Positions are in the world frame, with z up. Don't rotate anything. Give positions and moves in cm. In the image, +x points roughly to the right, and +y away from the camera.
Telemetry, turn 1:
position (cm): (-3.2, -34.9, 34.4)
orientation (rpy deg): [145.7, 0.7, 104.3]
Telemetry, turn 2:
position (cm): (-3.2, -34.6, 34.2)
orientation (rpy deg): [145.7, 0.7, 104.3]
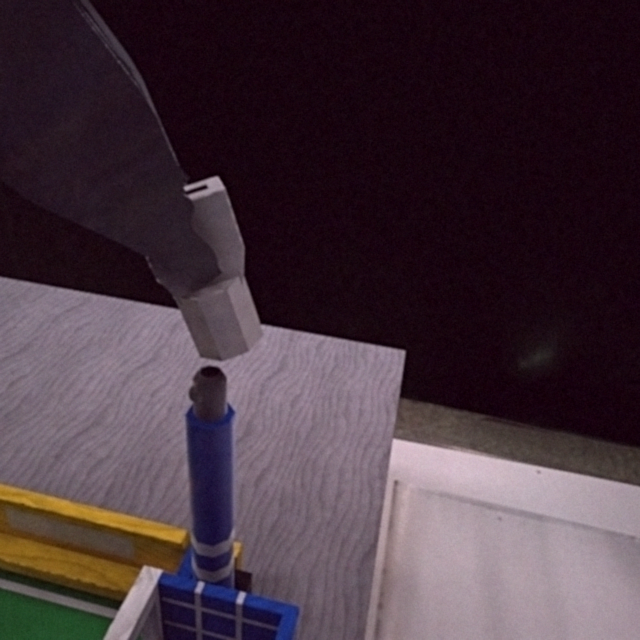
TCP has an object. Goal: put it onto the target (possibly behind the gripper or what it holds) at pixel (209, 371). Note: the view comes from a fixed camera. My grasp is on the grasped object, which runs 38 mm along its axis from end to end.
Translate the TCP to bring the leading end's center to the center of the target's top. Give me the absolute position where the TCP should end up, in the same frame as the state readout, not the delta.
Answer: (-3.7, -34.8, 33.3)

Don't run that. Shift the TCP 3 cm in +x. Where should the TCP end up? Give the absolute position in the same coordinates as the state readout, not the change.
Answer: (-0.2, -34.6, 34.2)
